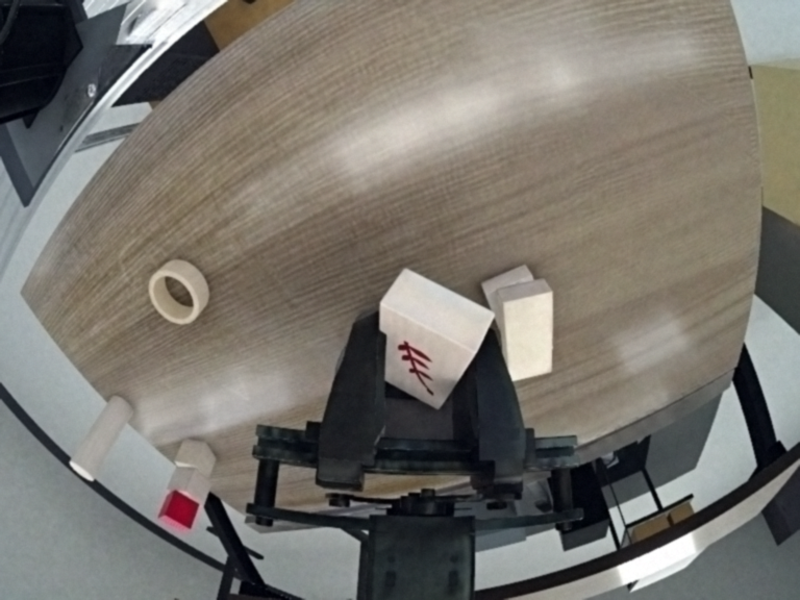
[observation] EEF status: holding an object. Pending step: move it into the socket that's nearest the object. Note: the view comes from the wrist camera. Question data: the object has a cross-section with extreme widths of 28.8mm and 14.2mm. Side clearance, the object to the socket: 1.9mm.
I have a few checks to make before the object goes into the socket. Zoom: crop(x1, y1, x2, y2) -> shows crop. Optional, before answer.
crop(360, 290, 510, 440)
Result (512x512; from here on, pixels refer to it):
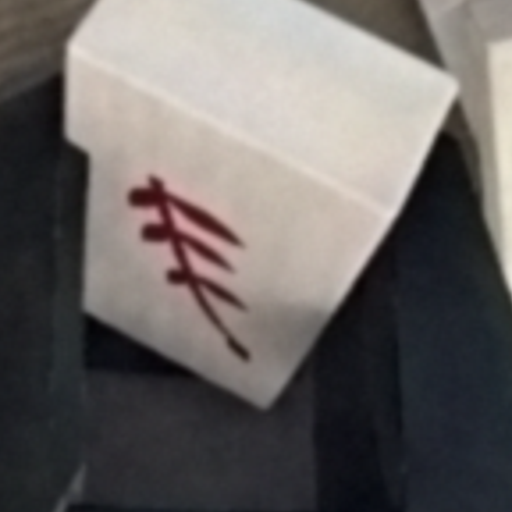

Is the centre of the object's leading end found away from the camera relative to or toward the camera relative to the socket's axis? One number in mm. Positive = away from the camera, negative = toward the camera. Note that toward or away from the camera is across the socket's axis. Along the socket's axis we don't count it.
-0.2

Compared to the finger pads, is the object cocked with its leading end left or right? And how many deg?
0°

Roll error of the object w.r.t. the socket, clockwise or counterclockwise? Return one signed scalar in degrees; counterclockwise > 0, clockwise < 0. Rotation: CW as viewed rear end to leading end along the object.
-27

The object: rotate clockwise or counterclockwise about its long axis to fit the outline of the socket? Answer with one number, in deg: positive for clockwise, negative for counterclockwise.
-27

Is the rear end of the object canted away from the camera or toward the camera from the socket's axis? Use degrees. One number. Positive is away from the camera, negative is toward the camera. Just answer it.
-1

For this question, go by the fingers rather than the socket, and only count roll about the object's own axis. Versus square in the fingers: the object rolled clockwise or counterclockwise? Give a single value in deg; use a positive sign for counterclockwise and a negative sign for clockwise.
-27
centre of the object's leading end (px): (190, 308)
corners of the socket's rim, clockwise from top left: (48, 230), (302, 247), (303, 382), (37, 366)
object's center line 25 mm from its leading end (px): (214, 232)
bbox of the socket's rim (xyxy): [37, 230, 303, 382]
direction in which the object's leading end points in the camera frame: [-0.06, 0.52, 0.85]
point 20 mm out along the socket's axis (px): (191, 246)
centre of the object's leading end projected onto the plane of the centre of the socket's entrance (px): (188, 312)
